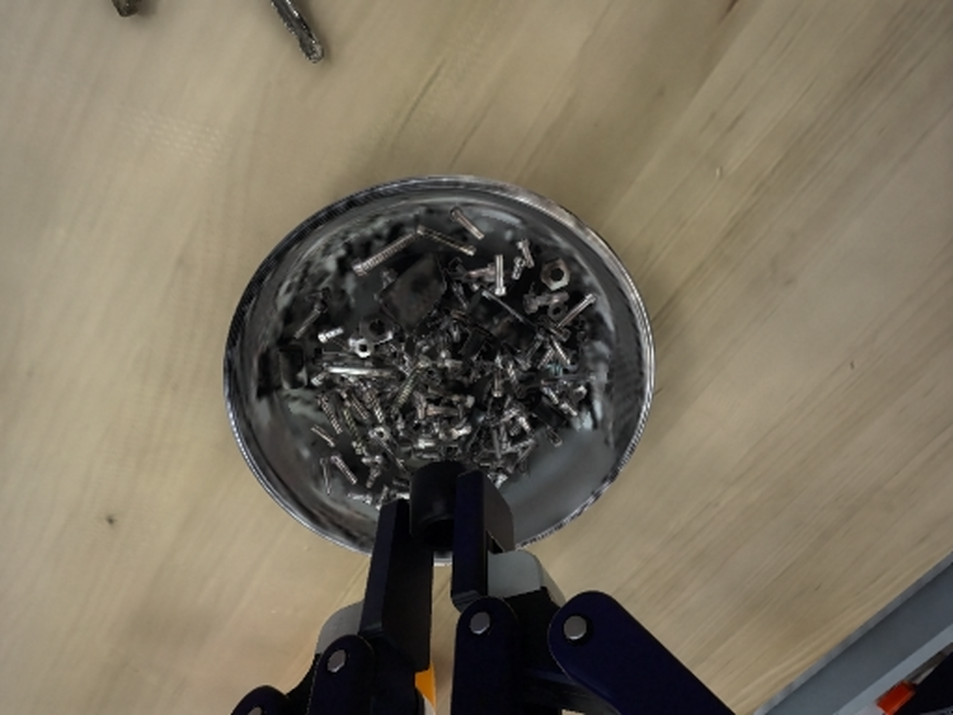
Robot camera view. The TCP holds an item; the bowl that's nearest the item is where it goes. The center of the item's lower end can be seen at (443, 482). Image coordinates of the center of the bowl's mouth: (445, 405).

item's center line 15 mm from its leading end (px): (446, 526)
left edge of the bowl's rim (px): (232, 410)
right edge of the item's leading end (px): (477, 480)
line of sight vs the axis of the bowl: 28°
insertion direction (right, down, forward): [-0.07, -0.38, 0.92]
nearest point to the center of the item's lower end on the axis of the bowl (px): (446, 445)
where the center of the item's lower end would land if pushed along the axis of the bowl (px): (443, 439)
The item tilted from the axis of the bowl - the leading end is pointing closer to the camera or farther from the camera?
closer
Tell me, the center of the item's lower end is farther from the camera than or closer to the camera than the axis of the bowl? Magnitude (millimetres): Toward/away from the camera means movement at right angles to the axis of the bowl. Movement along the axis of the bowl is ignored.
farther, 13.2 mm
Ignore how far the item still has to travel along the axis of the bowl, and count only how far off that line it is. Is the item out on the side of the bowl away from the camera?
Yes
